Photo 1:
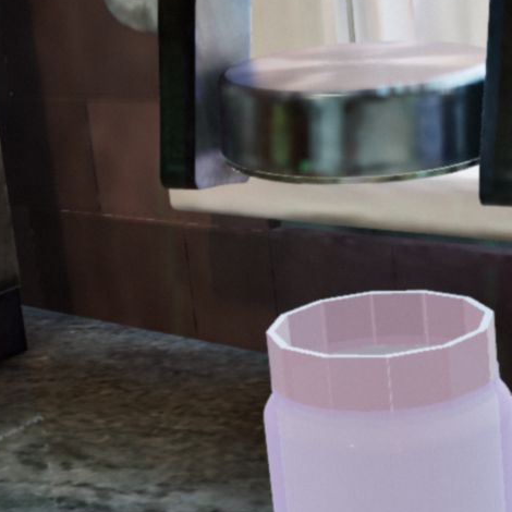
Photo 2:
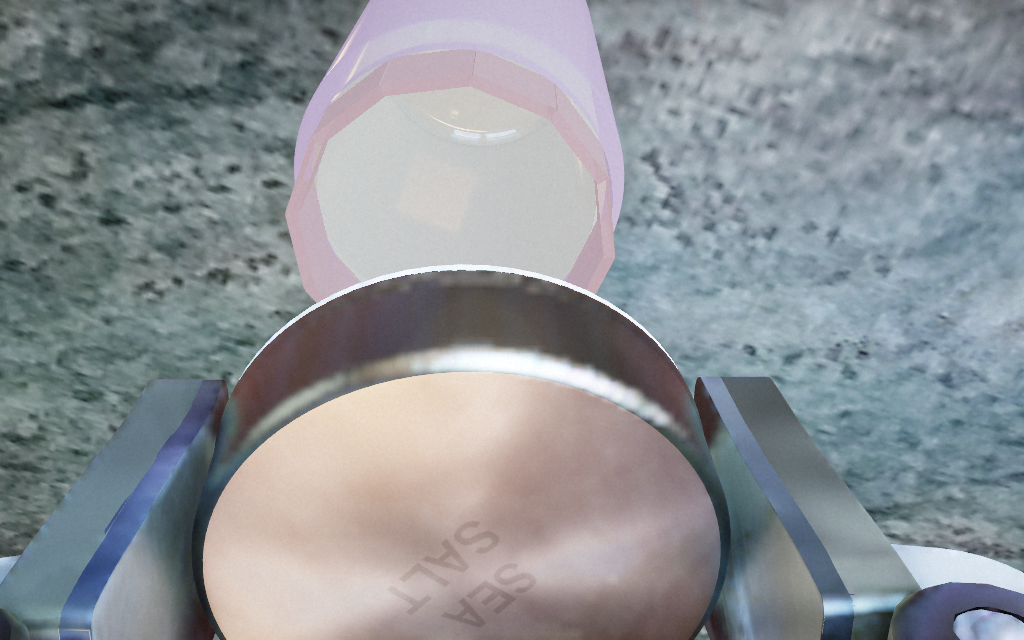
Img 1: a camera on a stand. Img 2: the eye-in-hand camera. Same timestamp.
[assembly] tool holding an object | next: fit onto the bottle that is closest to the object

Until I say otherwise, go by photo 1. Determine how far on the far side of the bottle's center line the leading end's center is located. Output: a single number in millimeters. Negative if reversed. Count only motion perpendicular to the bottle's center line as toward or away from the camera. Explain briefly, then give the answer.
Photo 1: leading end at x=361, y=149, bottle at x=378, y=321
Photo 2: leading end at x=462, y=469, bottle at x=451, y=235
Let g be the gap along the axis, d the offset away from photo 1's camera, and s the offset to the right in photo 1
s ≈ -0.3 mm
In photo 1 it looks 27.8 mm out along the axis: 0.95 g + 0.3 d = 27.8
In photo 2 it looks 21.5 mm out along the axis: 0.43 g - 0.79 d - 0.43 s = 21.5
Solving: g = 32.3 mm, d = -9.5 mm
Final answer: -9.5

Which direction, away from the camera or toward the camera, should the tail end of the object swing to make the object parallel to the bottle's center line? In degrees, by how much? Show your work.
Leading end at x=361, y=149
10 mm back along its center line: x=359, y=88
If it were straight, that would be at x=355, y=87
The difference has a component of 0.5 px toward the camera
At about 0.82 px/mm, that's 0.5 / 0.82 = 0.6 mm
Its tail end leans asin(0.6 / 10) = 3° that way, so its leading end points away from the camera
Final answer: away, 3°

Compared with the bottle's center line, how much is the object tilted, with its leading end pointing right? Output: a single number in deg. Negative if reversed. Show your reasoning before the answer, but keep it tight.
Leading end at x=361, y=149
10 mm back along its center line: x=359, y=88
If it were straight, that would be at x=355, y=87
The difference has a component of 3.4 px right
At about 6.44 px/mm, that's 3.4 / 6.44 = 0.5 mm
Its tail end leans asin(0.5 / 10) = 3° that way, so its leading end points left
Final answer: -3

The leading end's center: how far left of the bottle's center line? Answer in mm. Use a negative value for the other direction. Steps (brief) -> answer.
Leading end at x=361, y=149, bottle at x=378, y=321
Gap along the axis ≈ 32.1 mm
Pushed straight on, it lands at x=377, y=338
Its miss has a component of 1.9 px left
Scale that way ≈ 6.0 px/mm
Offset = 1.9 / 6.0 = 0.3 mm
Final answer: 0.3
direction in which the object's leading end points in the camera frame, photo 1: [0.10, 0.94, 0.32]
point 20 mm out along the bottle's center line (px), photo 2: x=438, y=320
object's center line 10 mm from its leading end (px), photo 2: x=465, y=547
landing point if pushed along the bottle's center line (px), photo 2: x=477, y=303

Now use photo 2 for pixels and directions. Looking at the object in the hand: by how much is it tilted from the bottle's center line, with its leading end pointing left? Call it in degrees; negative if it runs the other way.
4

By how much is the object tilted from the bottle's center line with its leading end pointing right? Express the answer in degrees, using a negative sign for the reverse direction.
-4
